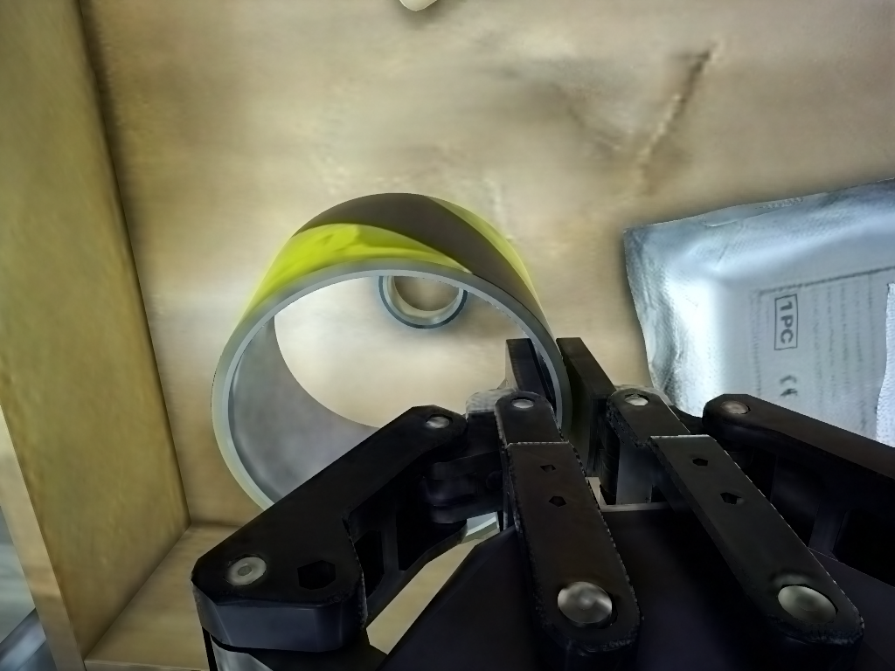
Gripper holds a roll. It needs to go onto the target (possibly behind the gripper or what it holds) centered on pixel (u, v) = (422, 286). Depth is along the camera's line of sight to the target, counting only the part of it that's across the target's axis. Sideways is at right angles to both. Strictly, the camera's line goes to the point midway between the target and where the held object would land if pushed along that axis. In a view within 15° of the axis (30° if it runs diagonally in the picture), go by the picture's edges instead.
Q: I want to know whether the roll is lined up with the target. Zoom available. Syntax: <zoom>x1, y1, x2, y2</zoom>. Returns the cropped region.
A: <zoom>40, 30, 530, 520</zoom>
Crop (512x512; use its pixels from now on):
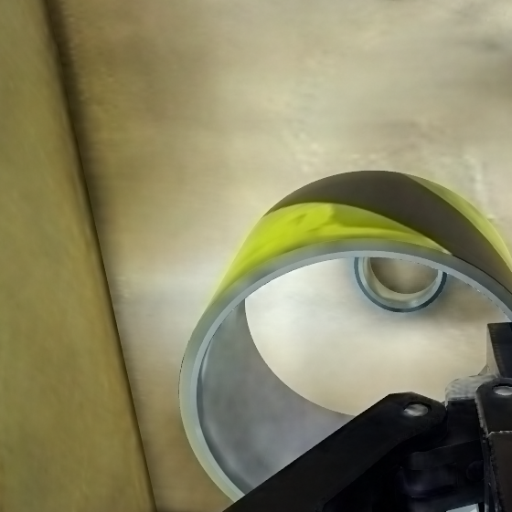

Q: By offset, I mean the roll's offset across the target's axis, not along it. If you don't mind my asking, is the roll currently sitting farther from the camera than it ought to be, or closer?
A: farther

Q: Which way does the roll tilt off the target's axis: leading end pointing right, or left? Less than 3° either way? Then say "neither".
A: Left

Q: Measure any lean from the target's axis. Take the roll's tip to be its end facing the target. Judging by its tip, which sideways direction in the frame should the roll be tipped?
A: Right

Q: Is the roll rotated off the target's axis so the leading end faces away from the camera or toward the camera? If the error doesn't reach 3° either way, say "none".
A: none

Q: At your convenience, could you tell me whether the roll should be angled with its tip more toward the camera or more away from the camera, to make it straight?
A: Away

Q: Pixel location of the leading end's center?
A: (376, 311)

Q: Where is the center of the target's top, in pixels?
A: (400, 268)

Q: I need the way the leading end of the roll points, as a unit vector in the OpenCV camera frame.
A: [-0.04, -0.46, 0.89]

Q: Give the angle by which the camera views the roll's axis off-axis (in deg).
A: 26.9

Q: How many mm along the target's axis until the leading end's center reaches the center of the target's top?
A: 43 mm

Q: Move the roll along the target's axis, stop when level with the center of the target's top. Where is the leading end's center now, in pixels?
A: (399, 272)

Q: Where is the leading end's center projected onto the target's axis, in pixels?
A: (377, 306)
